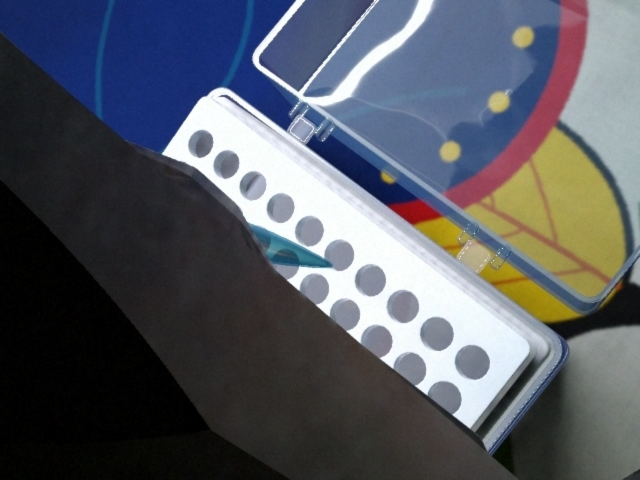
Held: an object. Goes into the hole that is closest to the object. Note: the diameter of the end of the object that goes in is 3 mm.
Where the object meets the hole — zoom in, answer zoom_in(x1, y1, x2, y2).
zoom_in(270, 210, 370, 310)
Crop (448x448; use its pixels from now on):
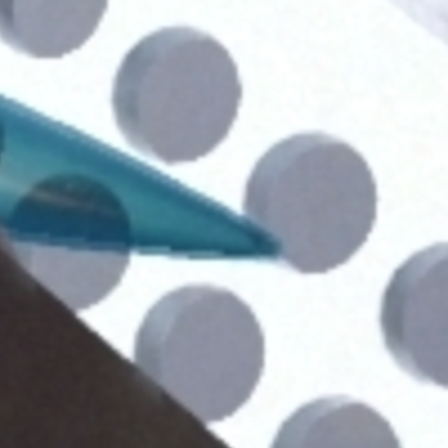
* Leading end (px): (271, 249)
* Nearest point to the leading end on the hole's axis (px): (295, 198)
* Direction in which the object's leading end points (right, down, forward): [0.37, 0.13, 0.92]
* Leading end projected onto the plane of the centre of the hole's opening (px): (286, 253)
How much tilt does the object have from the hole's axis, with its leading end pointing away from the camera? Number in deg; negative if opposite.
0
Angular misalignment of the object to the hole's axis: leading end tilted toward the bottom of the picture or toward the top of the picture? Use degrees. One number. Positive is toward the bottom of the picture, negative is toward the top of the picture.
0
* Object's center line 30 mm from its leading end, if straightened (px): (42, 179)
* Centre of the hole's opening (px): (310, 203)
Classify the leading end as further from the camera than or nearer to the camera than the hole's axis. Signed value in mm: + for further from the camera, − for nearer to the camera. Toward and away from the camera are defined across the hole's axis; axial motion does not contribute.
0
